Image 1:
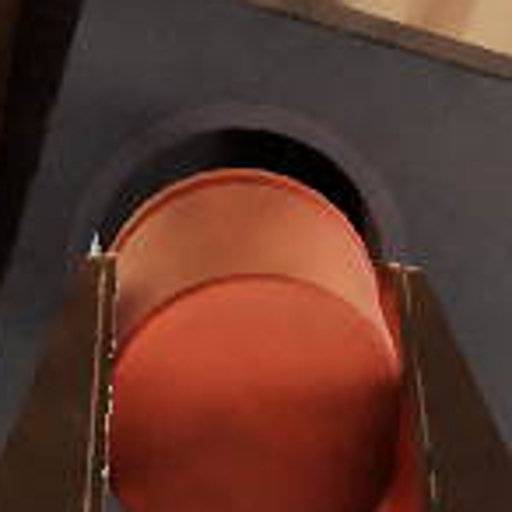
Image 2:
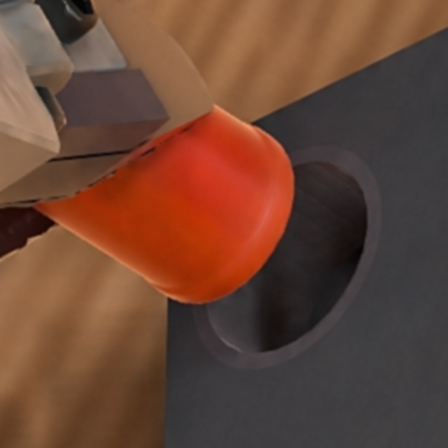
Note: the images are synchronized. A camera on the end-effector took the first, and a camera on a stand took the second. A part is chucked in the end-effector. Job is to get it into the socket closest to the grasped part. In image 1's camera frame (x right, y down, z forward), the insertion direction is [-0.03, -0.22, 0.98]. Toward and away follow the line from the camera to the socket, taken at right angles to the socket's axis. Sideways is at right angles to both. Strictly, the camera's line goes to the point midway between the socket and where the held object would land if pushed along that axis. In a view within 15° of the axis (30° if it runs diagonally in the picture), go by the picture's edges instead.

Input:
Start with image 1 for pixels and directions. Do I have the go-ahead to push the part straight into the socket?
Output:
Yes. It's lined up and straight, so slide it straight in.
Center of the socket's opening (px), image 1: [237, 273]
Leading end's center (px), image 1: [237, 303]
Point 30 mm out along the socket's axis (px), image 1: [257, 405]
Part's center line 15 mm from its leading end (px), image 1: [247, 376]
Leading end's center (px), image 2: [222, 218]
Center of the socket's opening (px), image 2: [285, 256]
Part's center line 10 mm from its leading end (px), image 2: [150, 172]
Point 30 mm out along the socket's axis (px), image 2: [66, 113]
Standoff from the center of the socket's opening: 9 mm
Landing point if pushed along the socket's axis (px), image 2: [283, 257]
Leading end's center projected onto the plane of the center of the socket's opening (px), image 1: [233, 271]
